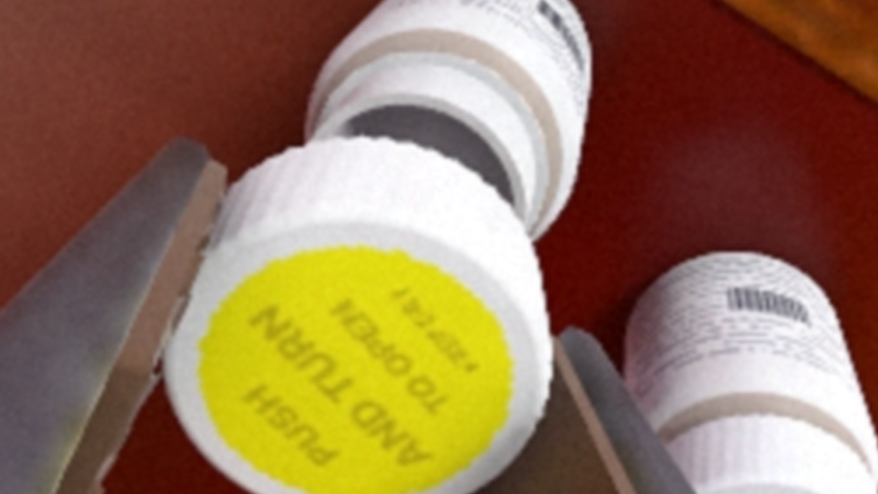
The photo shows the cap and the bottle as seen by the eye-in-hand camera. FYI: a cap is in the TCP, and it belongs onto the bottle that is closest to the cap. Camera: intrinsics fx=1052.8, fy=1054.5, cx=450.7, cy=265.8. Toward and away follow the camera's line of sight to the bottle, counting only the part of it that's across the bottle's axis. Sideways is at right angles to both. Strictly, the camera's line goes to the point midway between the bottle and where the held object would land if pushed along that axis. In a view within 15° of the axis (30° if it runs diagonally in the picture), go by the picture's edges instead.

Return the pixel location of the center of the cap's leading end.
(366, 298)
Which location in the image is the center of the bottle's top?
(409, 206)
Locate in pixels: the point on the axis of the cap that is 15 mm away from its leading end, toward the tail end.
(356, 383)
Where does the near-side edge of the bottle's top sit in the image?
(459, 105)
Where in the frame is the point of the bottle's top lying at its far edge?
(363, 298)
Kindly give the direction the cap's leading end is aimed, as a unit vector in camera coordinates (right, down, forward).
[-0.01, -0.51, 0.86]
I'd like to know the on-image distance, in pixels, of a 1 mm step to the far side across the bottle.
6.8
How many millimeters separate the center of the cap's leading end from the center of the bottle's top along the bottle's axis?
28.6 mm
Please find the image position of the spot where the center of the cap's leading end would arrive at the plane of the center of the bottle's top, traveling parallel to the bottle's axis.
(416, 196)
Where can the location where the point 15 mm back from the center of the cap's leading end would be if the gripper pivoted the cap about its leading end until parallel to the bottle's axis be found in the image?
(329, 373)
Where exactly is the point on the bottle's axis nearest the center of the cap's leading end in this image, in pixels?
(356, 310)
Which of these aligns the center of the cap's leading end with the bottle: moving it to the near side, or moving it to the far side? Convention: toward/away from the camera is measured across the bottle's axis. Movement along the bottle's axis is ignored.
far side
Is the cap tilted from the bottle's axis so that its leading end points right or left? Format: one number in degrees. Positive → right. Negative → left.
-10
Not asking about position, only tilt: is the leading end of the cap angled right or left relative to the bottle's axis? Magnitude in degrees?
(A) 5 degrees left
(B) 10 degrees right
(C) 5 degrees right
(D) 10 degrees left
D
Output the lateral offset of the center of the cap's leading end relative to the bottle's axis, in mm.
1.9 mm
